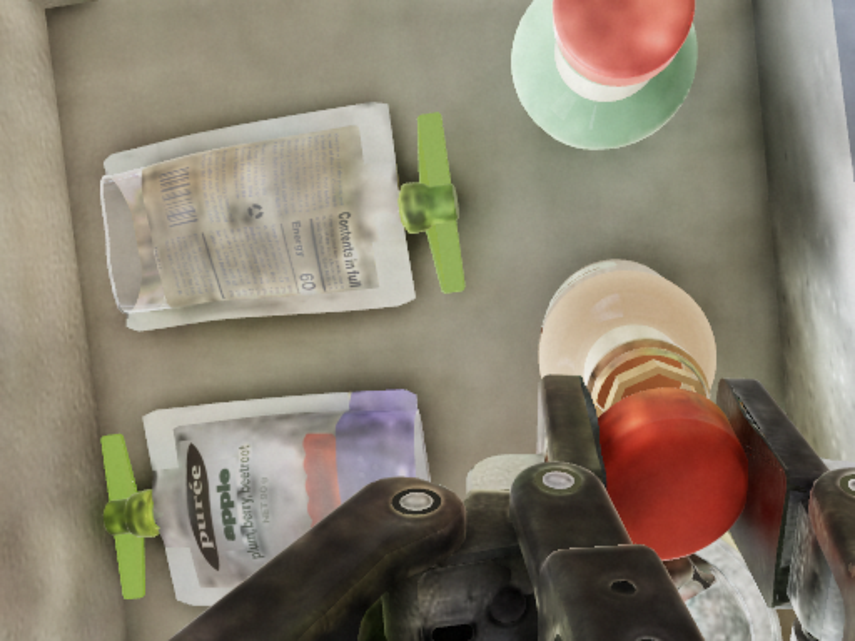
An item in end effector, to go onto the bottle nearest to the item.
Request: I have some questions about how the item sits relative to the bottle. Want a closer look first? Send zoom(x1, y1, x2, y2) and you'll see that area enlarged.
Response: zoom(500, 340, 780, 620)
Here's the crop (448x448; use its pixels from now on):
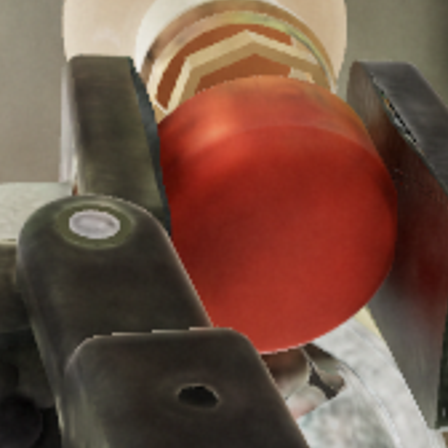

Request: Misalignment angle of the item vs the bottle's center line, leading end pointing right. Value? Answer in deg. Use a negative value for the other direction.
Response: -7.2

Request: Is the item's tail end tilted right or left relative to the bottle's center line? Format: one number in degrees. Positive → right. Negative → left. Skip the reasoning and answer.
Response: 7.2

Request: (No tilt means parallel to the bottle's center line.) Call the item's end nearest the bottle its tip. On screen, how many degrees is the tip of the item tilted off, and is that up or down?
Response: 12.4°, up

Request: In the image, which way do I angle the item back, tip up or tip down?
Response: Tip down
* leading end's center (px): (249, 184)
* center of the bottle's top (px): (257, 128)
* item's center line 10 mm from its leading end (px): (271, 229)
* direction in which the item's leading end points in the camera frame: [0.01, -0.31, 0.95]
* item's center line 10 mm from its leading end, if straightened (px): (259, 208)
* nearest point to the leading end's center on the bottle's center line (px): (285, 182)
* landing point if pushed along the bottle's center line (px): (226, 130)
